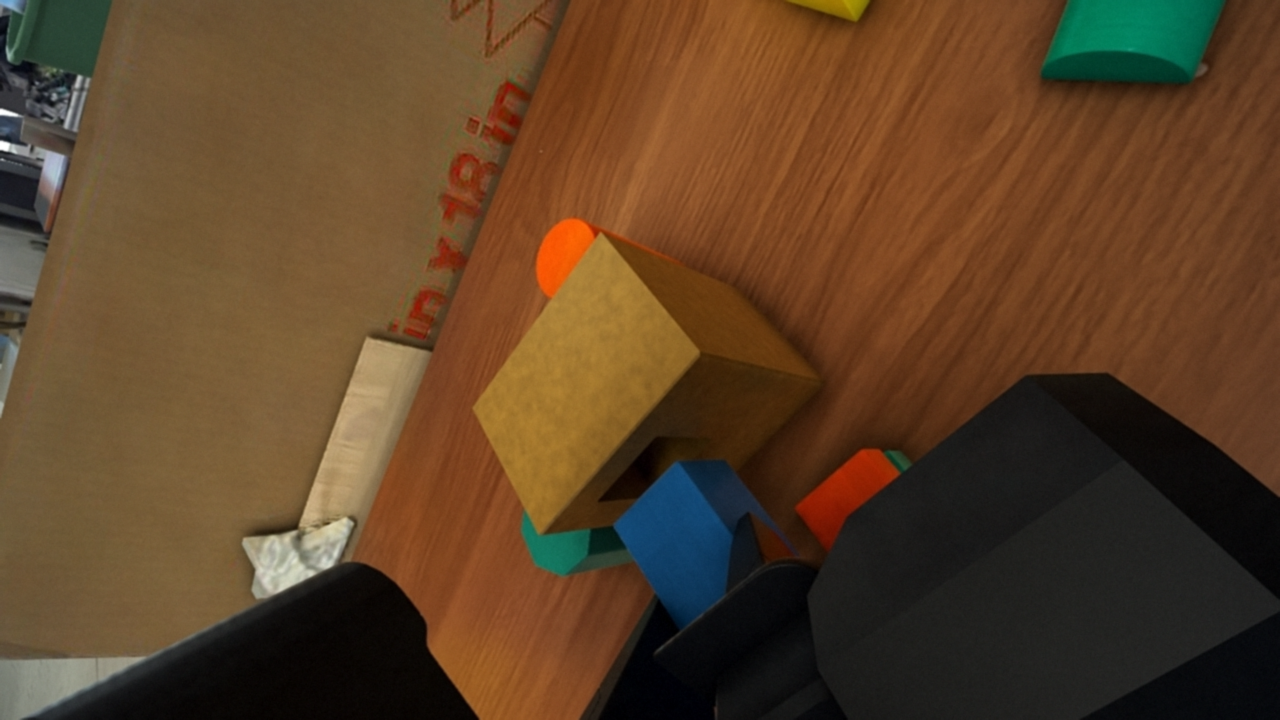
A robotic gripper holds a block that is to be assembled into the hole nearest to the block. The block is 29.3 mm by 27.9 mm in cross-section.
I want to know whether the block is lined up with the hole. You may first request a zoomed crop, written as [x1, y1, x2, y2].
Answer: [560, 390, 760, 590]
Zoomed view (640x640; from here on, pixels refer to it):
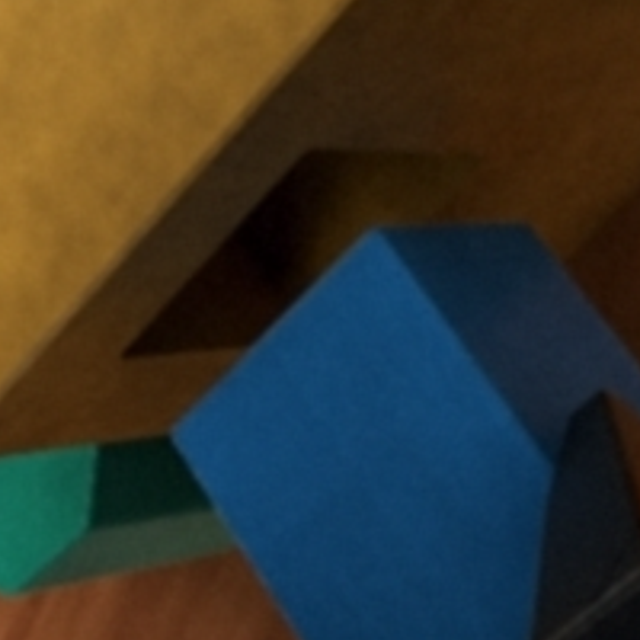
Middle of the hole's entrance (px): [310, 253]
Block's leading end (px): [352, 320]
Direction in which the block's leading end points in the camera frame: [-0.54, -0.70, 0.46]
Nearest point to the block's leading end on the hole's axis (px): [359, 325]

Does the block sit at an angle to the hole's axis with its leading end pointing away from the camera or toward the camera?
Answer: Toward

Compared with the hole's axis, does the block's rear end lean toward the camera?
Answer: No

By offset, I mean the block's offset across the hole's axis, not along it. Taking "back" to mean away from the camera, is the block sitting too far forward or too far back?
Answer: too far forward

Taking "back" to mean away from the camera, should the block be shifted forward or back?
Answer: back
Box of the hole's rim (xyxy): [116, 147, 490, 358]
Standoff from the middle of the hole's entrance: 9 mm
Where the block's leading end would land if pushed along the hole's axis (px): [303, 247]
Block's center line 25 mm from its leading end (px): [518, 553]
